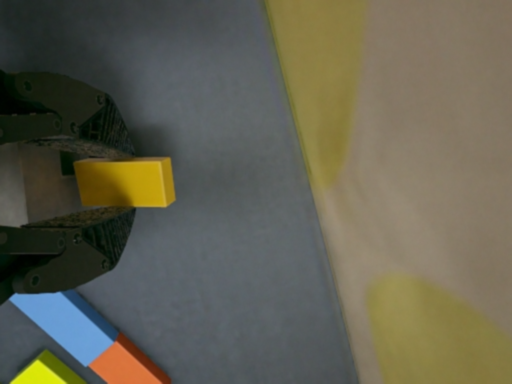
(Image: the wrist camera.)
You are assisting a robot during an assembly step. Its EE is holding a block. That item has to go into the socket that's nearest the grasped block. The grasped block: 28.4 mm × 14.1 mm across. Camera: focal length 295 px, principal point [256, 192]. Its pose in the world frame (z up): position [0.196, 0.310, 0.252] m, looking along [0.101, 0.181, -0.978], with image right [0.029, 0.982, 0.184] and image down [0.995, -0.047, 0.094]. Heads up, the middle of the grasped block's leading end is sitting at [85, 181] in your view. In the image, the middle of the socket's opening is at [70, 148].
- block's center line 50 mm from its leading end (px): [157, 181]
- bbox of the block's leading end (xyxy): [72, 158, 96, 206]
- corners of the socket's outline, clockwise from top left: [56, 119], [77, 124], [81, 174], [61, 176]
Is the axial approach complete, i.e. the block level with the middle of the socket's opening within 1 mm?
no
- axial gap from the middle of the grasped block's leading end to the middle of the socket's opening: 7.1 mm
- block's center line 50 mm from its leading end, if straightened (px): [161, 179]
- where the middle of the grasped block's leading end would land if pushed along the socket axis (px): [74, 182]
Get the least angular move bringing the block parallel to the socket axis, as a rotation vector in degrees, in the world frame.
[-7, 0, 1]
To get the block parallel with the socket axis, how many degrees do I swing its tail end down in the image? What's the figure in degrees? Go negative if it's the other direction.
-1
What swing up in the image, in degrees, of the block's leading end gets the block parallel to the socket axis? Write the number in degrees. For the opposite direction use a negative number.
-1
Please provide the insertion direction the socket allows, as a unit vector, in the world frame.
[0.00, -0.97, -0.23]
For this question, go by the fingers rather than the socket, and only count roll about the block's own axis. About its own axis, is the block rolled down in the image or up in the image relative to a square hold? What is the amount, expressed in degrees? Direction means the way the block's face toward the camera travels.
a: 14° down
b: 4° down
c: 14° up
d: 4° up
a
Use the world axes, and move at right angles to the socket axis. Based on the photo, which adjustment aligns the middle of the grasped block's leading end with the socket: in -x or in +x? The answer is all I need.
-x
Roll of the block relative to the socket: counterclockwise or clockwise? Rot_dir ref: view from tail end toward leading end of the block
counterclockwise
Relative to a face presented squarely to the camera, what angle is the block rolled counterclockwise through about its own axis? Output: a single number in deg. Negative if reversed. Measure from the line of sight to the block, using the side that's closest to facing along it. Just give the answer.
+15
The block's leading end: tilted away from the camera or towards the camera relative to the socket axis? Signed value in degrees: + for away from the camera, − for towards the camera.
+7
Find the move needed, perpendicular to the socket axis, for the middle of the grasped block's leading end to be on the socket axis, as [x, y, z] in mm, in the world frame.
[-21.2, -0.3, 1.5]
